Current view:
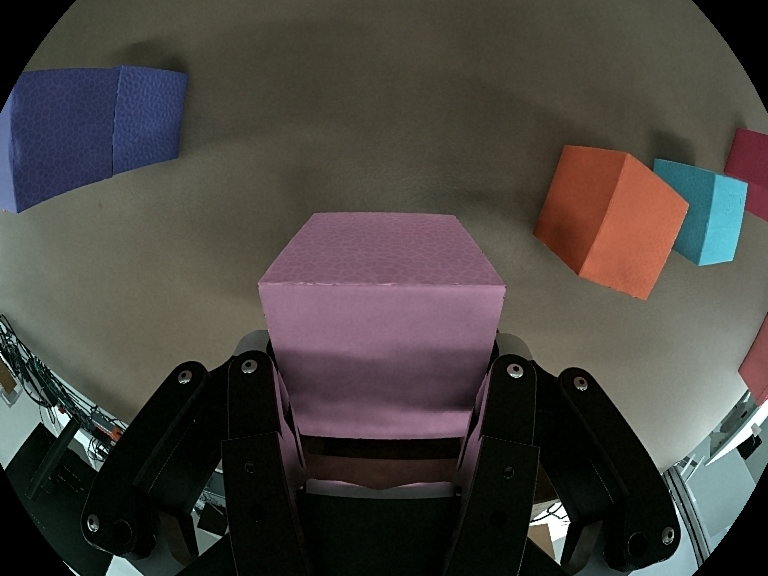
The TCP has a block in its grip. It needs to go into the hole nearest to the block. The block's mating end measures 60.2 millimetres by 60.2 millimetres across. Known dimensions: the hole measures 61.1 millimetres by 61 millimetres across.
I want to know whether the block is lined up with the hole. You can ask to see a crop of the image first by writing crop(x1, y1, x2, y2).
crop(220, 140, 540, 460)
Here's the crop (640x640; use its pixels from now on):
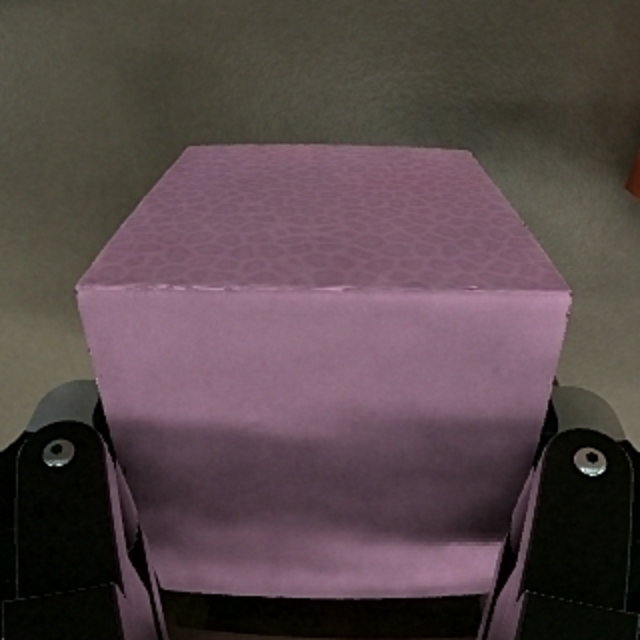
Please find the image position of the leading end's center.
(327, 481)
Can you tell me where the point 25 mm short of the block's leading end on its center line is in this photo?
(328, 392)
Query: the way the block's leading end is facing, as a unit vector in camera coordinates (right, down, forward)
[-0.01, 0.86, 0.51]
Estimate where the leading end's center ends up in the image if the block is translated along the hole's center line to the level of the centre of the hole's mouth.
(327, 489)
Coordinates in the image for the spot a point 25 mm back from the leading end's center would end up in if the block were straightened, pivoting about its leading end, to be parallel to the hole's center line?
(326, 390)
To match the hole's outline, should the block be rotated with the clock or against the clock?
with
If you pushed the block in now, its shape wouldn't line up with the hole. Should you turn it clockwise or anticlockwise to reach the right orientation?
Turn it clockwise.
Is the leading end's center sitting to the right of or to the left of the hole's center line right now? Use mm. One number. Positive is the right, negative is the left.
-4.6
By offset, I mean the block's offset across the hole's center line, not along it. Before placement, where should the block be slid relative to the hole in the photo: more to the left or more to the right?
It should be slid more to the right.
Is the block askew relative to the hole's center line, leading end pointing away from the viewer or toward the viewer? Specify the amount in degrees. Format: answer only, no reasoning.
1° away
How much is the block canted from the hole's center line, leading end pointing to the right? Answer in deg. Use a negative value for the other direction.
-1
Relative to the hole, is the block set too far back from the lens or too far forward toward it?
Too far back from the lens, 6.0 mm.
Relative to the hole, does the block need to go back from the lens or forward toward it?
Forward toward the lens, 6.0 mm.
